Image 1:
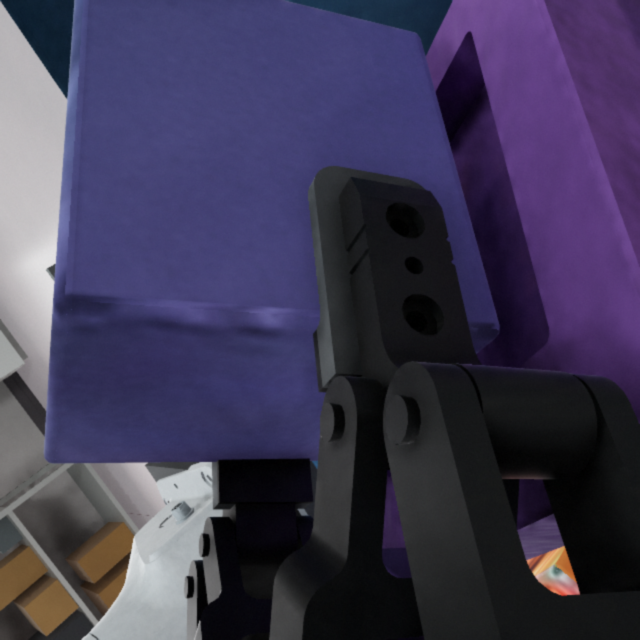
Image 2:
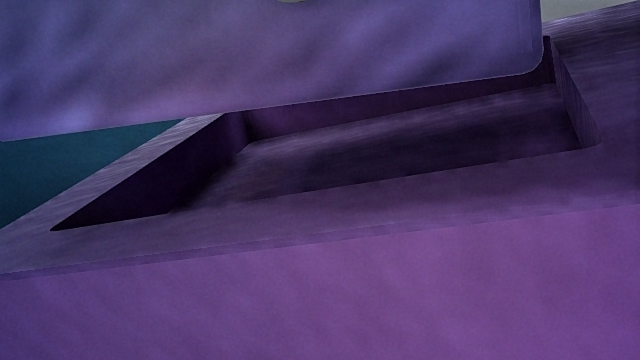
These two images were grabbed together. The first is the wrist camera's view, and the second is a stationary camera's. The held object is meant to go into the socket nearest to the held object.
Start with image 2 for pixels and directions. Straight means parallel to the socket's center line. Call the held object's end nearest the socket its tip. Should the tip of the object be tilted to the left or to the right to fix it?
The tip should be tilted to the right.
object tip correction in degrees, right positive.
6
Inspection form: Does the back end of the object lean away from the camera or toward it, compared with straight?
The back end leans 3° away from the camera.
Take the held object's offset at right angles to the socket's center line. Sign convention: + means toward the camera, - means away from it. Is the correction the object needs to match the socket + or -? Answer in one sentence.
The correction is -.
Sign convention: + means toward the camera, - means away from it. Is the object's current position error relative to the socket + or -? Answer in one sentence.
The error is +.
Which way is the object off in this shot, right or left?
It's off to the left.
